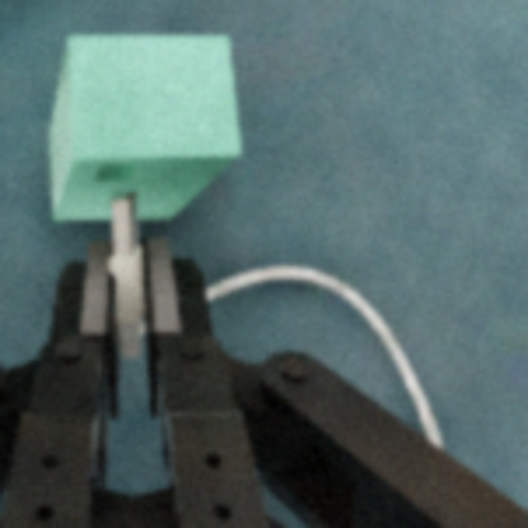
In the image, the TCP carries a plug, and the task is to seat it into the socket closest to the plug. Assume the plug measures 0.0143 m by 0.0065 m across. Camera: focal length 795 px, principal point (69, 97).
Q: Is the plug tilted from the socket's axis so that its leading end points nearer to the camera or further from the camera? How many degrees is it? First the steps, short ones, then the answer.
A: If it were straight, the plug would be seen about 78° from end-on
It's seen about 99° from end-on
Its tail end leans 99 - 78 = 21° further from the camera, so its leading end points nearer to the camera
Final answer: 21° nearer
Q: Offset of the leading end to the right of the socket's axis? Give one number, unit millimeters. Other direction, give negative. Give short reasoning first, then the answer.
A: Leading end at (124, 196), socket at (115, 173)
Gap along the axis ≈ 6.2 mm
Pushed straight in, it lands at (122, 170)
Its miss has a component of 7.3 px to the right
Scale that way ≈ 4.3 px/mm
Offset = 7.3 / 4.3 = 1.7 mm
Final answer: 1.7
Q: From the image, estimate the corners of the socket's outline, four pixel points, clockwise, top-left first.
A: (101, 165), (139, 164), (128, 180), (93, 181)
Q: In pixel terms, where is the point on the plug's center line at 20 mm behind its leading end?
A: (127, 283)
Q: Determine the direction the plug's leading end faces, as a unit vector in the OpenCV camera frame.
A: [-0.04, -1.00, -0.03]
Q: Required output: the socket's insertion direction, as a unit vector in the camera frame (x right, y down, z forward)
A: [-0.04, -0.95, 0.32]
